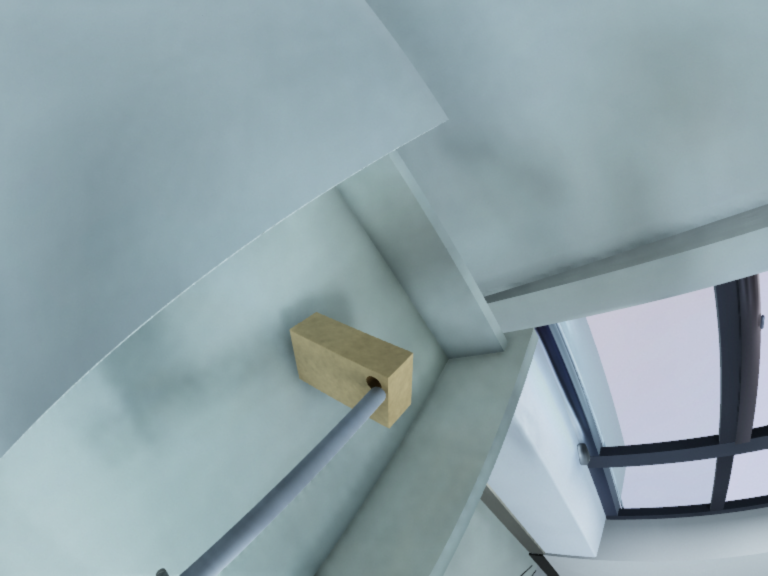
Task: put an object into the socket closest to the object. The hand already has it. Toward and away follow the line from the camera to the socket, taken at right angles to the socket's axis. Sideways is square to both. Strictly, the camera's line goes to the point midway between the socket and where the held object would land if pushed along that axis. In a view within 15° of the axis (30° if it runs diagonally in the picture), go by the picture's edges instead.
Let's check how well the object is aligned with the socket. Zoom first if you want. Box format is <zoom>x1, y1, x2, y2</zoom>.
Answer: <zoom>320, 350, 420, 450</zoom>
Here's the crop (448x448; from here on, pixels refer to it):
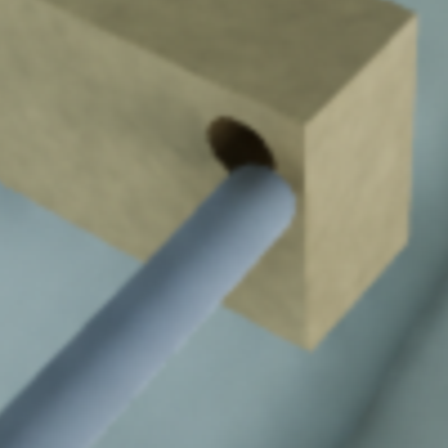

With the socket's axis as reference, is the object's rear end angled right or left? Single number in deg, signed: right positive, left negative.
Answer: 2

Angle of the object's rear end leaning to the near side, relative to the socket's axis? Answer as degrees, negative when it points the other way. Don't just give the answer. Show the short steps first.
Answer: Leading end at (267, 189)
50 mm back along its center line: (60, 412)
If it were straight, that would be at (39, 412)
The difference has a component of 13.5 px to the near side
At about 3.06 px/mm, that's 13.5 / 3.06 = 4.4 mm
Its rear end leans asin(4.4 / 50) = 5° that way, so its leading end points to the far side
Answer: 5
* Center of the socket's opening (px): (241, 151)
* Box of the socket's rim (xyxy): [207, 117, 275, 185]
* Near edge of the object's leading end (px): (284, 173)
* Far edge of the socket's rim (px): (224, 168)
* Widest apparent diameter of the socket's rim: 86 px
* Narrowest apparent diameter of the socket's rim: 48 px
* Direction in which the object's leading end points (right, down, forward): [0.51, -0.38, 0.77]
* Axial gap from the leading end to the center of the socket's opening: 1.7 mm
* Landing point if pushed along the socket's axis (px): (274, 183)
